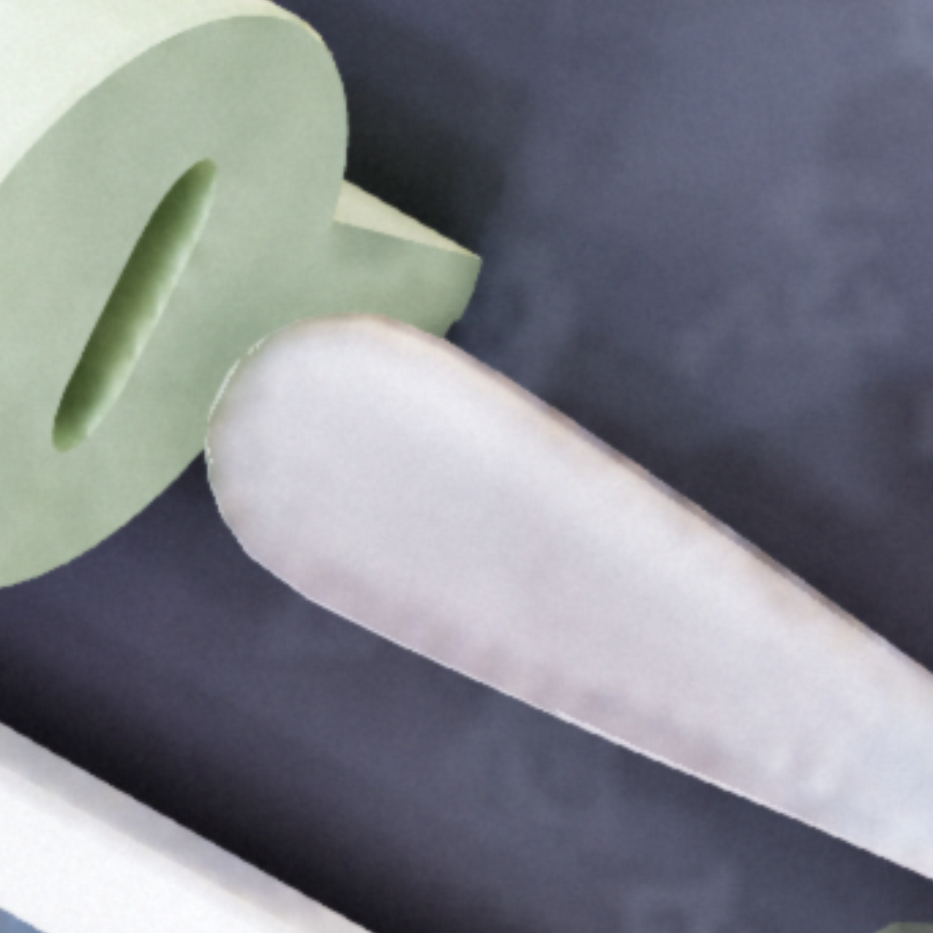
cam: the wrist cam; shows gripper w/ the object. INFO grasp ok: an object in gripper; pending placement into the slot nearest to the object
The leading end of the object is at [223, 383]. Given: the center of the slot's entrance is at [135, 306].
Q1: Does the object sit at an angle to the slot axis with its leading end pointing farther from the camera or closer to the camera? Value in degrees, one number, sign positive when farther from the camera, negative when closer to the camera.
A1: -9
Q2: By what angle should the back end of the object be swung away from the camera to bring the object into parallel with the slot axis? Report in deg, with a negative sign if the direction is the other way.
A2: -9
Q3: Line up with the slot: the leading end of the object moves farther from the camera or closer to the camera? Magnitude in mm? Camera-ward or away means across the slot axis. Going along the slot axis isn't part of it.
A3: closer, 5 mm
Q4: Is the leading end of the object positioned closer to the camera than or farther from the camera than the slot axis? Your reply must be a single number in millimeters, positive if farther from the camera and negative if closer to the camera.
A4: +5
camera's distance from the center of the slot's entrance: 18.4 cm
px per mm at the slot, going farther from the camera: 7.1
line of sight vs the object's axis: 74°
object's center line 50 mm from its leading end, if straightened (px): [823, 734]
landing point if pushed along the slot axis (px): [154, 342]
